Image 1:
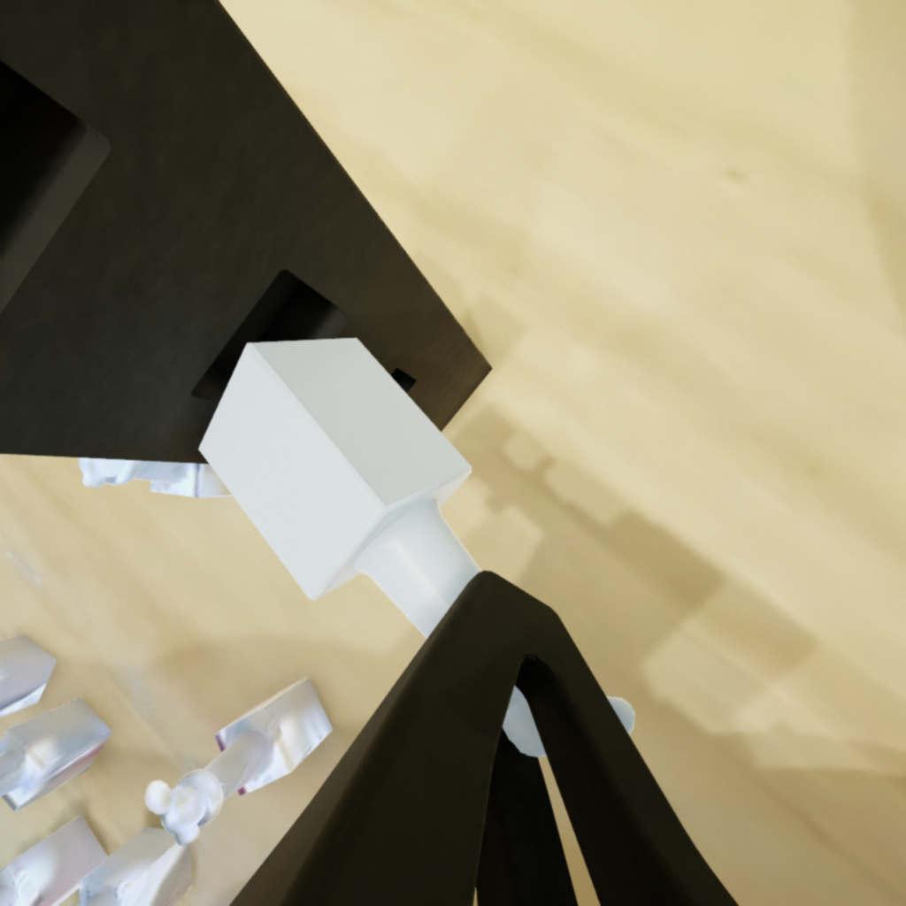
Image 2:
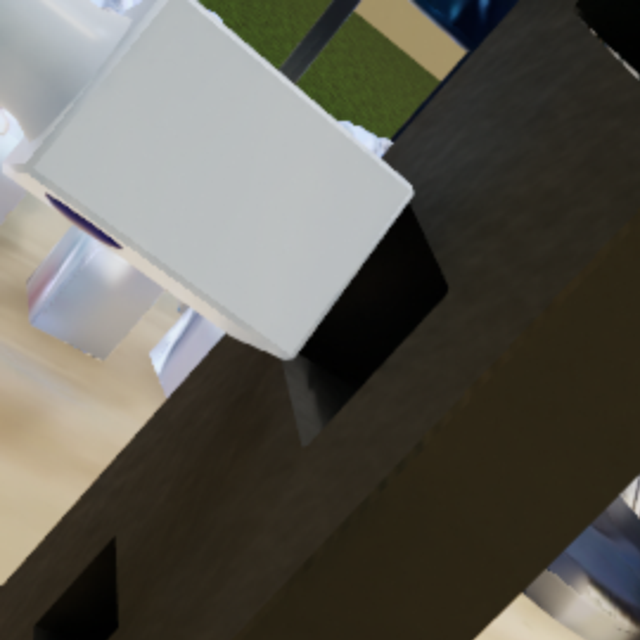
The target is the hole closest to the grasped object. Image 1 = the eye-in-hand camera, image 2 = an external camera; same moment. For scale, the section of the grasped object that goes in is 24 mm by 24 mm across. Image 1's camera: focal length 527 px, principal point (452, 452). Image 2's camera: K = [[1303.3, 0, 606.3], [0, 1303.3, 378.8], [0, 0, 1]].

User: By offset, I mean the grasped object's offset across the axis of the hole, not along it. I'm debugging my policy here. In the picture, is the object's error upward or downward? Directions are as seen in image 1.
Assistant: Downward
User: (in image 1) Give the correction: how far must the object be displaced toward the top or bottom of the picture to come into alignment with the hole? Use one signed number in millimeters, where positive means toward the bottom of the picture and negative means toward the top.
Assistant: -5.0 mm
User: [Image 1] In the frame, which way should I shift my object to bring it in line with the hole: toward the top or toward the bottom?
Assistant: top
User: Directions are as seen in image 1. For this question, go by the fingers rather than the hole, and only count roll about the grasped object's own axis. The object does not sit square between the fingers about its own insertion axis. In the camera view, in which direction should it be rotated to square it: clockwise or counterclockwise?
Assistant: Clockwise
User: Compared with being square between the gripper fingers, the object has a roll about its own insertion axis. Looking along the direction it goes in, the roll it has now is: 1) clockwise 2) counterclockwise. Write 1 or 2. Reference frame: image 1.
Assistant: 2
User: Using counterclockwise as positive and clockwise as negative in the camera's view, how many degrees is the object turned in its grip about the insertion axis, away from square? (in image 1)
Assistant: +5°
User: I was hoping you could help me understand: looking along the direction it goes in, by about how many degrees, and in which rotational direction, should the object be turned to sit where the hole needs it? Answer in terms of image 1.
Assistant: 24° clockwise
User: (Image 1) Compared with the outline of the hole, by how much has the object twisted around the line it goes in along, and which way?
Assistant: Anticlockwise, 24°.
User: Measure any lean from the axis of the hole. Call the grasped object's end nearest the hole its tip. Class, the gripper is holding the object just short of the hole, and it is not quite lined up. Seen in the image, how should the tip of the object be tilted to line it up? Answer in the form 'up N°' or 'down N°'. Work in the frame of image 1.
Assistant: down 8°
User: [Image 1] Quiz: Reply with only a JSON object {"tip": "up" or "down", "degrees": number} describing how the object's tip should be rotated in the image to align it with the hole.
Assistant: {"tip": "down", "degrees": 8}
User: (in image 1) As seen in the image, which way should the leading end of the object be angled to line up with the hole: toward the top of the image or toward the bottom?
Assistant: bottom
